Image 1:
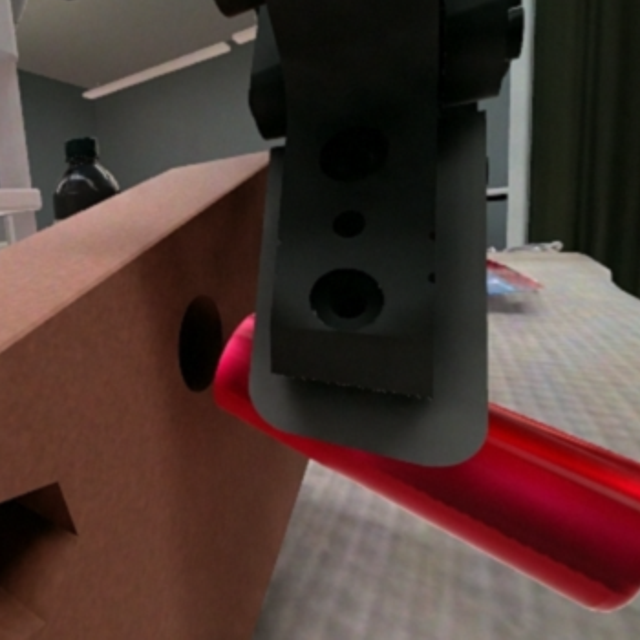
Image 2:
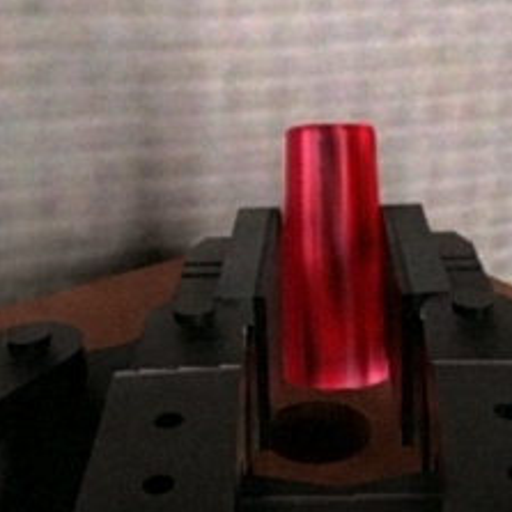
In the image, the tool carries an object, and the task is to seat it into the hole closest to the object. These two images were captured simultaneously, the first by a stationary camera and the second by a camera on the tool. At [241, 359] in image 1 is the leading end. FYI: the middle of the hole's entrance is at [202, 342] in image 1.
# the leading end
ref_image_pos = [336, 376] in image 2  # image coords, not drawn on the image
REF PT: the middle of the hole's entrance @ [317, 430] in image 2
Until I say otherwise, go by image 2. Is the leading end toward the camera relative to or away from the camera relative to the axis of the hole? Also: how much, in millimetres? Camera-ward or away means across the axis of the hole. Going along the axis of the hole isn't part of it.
Away, 2.2 mm

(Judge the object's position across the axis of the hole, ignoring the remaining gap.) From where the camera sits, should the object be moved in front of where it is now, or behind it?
in front

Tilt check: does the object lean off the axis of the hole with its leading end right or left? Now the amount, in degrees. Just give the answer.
Right, 1 degree

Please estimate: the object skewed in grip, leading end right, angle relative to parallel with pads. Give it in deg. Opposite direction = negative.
0

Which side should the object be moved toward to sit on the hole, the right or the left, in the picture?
left

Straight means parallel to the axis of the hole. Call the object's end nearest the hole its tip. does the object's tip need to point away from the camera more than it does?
yes
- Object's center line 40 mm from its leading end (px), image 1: [611, 534]
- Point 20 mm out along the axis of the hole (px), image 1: [324, 357]
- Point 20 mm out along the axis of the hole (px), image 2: [316, 319]
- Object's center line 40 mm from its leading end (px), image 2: [329, 132]
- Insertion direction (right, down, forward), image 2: [0.00, 0.97, 0.25]
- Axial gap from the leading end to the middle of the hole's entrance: 8.6 mm
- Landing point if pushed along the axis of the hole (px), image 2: [335, 423]
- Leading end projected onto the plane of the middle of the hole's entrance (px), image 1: [193, 352]
